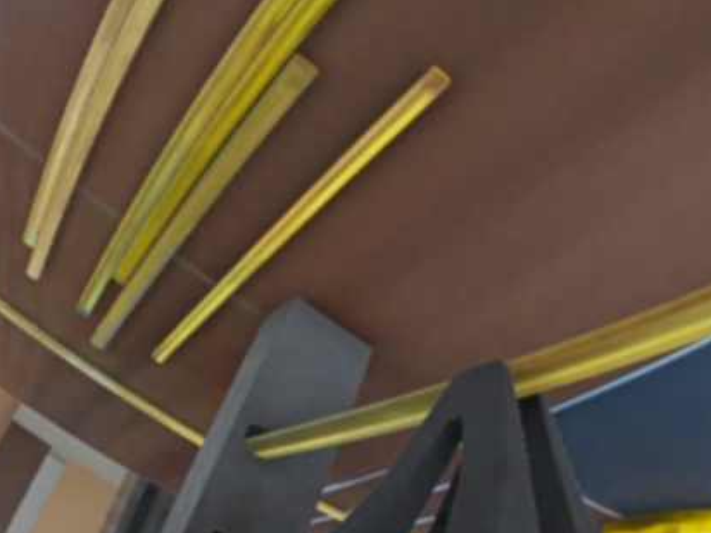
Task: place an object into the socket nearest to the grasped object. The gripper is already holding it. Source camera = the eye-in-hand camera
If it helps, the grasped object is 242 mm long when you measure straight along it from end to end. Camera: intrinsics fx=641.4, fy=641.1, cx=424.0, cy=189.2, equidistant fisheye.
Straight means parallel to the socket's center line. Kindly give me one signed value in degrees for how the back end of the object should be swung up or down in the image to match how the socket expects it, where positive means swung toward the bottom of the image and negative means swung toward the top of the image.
-6°

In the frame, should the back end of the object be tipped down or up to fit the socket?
up

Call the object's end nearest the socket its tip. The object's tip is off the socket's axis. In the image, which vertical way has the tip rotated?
Up

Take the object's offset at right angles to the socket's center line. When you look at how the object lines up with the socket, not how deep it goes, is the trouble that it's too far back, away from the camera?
No

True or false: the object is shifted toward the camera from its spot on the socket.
True

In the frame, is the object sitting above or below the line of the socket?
Below

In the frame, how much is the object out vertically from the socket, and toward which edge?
2.8 mm, toward the bottom edge

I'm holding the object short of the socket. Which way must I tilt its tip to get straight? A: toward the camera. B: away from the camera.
A
